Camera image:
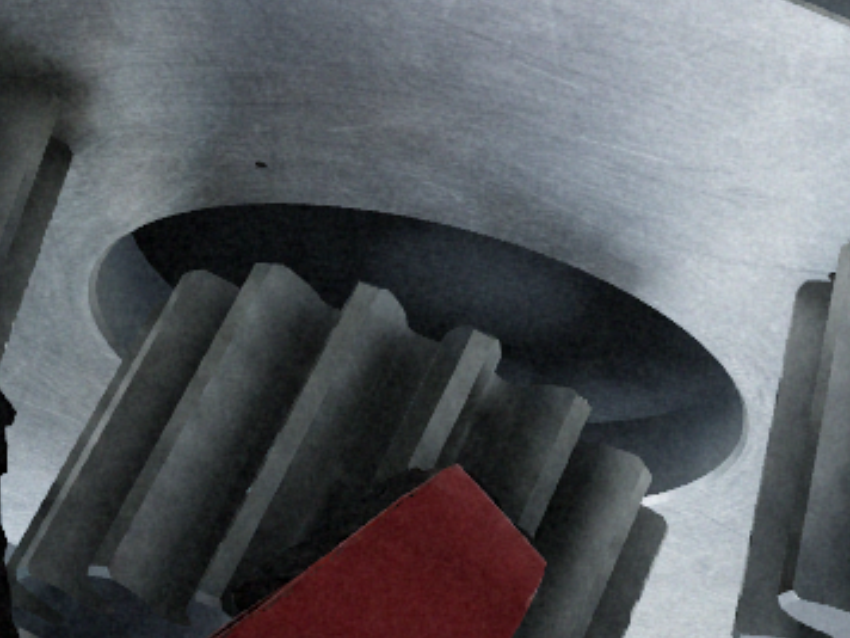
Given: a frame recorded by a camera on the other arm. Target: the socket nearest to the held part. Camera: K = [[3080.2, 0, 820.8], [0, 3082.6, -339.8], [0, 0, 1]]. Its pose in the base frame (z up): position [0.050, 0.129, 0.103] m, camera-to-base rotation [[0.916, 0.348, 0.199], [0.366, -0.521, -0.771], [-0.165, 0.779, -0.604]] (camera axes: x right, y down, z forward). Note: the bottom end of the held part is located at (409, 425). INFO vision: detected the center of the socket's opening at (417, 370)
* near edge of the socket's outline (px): (454, 228)
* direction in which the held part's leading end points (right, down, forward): [0.34, -0.71, 0.62]
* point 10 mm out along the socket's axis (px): (384, 493)
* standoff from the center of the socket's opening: 5 mm
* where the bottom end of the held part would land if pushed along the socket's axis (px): (423, 369)

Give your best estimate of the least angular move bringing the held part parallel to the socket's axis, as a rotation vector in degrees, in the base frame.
[-1, 11, 0]

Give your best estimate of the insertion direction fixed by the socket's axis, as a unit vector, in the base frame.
[0.00, 0.00, -1.00]

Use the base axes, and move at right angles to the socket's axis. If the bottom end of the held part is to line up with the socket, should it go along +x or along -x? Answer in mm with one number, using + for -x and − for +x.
0

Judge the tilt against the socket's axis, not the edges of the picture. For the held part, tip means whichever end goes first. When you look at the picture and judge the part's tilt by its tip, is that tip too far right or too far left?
The tip is too far right.

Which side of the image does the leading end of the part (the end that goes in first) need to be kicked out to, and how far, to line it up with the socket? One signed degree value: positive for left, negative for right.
11.0°

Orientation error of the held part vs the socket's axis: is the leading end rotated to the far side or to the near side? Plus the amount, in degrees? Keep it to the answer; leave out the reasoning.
far side, 1.1°

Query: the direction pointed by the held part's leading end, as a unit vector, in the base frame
[0.19, 0.01, -0.98]
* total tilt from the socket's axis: 11.0°
